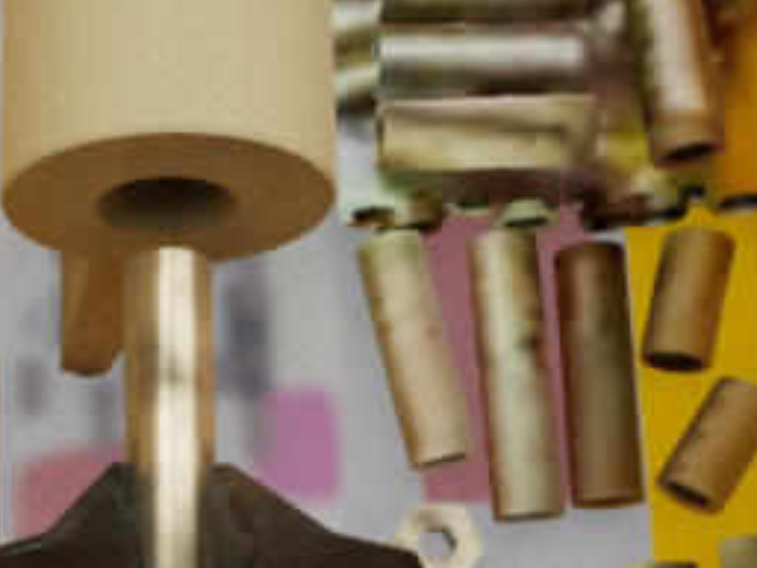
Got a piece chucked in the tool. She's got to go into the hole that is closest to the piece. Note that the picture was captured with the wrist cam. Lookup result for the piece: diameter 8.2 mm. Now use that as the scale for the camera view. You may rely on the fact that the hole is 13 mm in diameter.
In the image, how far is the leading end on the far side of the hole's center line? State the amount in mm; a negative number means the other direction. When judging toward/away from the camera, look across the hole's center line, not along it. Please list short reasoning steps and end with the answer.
Leading end at (167, 265), hole at (166, 207)
Gap along the axis ≈ 3.0 mm
Pushed straight in, it lands at (167, 236)
Its miss has a component of 28.9 px to the far side
Scale that way ≈ 4.16 px/mm
Offset = 28.9 / 4.16 = 6.9 mm
Final answer: 6.9
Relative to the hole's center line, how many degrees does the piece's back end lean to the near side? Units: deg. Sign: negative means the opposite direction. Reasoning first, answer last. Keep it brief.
If it were straight, the piece would be seen about 69° from end-on
It's seen about 68° from end-on
Its back end leans 69 - 68 = 1° to the near side, so its leading end points to the far side
Final answer: 1
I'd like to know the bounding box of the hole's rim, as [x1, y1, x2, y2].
[94, 176, 239, 234]
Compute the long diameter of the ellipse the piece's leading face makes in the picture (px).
88 px
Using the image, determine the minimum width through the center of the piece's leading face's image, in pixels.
33 px
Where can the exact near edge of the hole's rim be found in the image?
(166, 176)
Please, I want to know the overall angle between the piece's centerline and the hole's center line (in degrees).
1°
